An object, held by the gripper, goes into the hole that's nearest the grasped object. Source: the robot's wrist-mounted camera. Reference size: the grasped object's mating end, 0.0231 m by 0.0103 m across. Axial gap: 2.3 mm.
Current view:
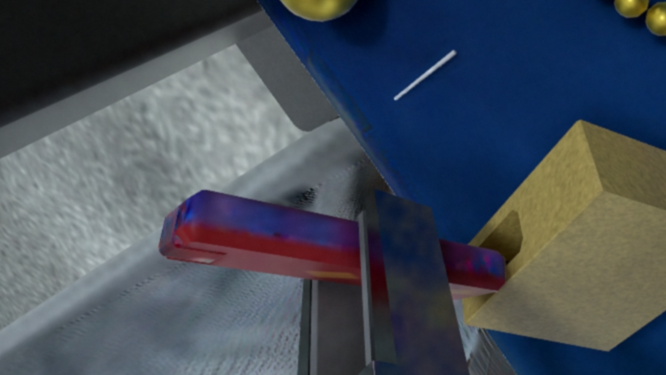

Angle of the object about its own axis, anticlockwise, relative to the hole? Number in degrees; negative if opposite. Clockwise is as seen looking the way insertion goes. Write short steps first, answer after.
Across its leading end, its midline runs from (481, 294) to (481, 260)
Matched to the hole, that would run from (485, 292) to (478, 262)
So it's rolled about 20° clockwise
So: -20
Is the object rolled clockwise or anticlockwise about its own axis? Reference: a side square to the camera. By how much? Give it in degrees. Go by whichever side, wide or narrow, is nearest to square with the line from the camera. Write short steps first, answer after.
Across its leading end, its midline runs from (481, 294) to (481, 260)
Square to the camera, that would run from (479, 294) to (484, 260)
So it's rolled about 14° anticlockwise
So: 14° anticlockwise
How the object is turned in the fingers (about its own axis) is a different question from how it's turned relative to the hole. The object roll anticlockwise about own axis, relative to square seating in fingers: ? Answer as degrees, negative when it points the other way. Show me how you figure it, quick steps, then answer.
Across its leading end, its midline runs from (481, 294) to (481, 260)
Square in the fingers, that would run from (486, 292) to (477, 263)
So it's rolled about 25° clockwise
So: -25
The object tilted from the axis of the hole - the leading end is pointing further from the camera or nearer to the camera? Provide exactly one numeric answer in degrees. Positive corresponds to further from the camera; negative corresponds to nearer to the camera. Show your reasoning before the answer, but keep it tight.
If it were straight, the object would be seen about 62° from end-on
It's seen about 51° from end-on
Its tail end leans 62 - 51 = 11° nearer to the camera, so its leading end points further from the camera
So: +11
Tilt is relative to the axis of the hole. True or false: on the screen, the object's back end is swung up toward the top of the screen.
False
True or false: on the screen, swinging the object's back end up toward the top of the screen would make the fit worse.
False
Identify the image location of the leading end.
(481, 277)
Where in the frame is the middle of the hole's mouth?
(495, 252)
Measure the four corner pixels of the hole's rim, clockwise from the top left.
(516, 204), (524, 246), (474, 297), (469, 256)
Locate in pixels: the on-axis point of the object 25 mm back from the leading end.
(404, 263)
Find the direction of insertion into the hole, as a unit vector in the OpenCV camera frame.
[0.88, 0.29, 0.39]
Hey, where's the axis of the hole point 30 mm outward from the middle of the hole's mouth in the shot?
(395, 227)
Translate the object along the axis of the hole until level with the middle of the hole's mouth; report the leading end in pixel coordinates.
(489, 279)
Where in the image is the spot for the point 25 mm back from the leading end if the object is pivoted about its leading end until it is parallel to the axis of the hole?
(397, 258)
